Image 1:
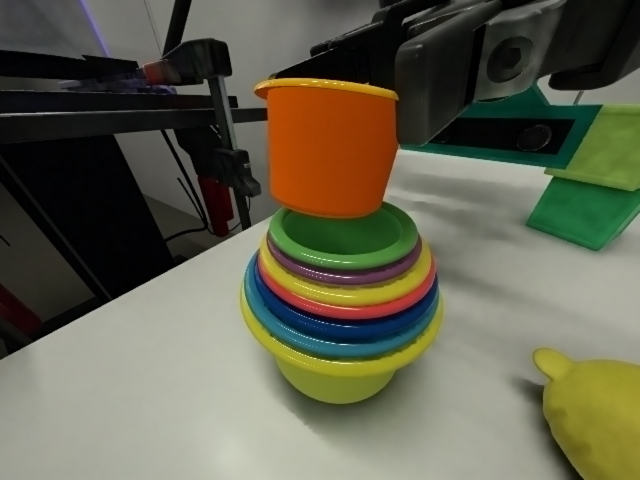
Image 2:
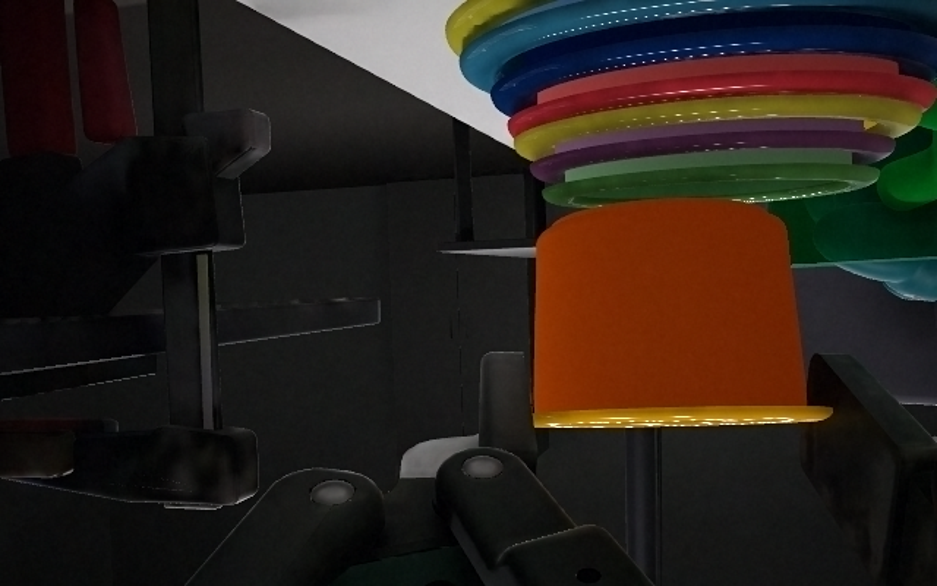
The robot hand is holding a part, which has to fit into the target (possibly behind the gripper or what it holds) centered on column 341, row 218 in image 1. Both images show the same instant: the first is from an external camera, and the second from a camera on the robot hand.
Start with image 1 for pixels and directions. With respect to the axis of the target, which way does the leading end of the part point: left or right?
Left
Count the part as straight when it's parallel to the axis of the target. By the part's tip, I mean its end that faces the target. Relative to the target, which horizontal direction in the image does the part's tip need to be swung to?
Right
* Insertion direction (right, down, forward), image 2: [-0.04, -1.00, -0.01]
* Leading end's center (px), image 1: [325, 201]
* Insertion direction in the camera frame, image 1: [0.00, 0.84, 0.54]
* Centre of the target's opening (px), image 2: [704, 195]
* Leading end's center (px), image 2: [657, 224]
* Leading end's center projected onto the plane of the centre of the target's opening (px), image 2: [657, 197]
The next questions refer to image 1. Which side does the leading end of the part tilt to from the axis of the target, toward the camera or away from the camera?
Toward
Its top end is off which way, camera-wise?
Away from the camera.
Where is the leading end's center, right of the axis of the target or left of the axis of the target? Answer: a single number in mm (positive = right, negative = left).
-6.5
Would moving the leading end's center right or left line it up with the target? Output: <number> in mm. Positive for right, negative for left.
6.5
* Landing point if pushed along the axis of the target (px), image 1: [325, 212]
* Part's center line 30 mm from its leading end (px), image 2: [666, 400]
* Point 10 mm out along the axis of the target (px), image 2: [706, 254]
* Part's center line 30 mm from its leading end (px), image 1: [336, 113]
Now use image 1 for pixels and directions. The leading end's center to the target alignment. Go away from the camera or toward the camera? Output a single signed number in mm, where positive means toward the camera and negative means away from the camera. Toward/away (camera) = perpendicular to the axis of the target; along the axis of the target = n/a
4.7
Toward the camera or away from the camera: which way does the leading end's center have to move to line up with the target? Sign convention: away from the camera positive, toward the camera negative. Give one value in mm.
-4.7
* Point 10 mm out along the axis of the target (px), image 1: [343, 192]
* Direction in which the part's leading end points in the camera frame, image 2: [-0.02, -0.99, 0.15]
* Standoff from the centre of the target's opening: 4.5 mm
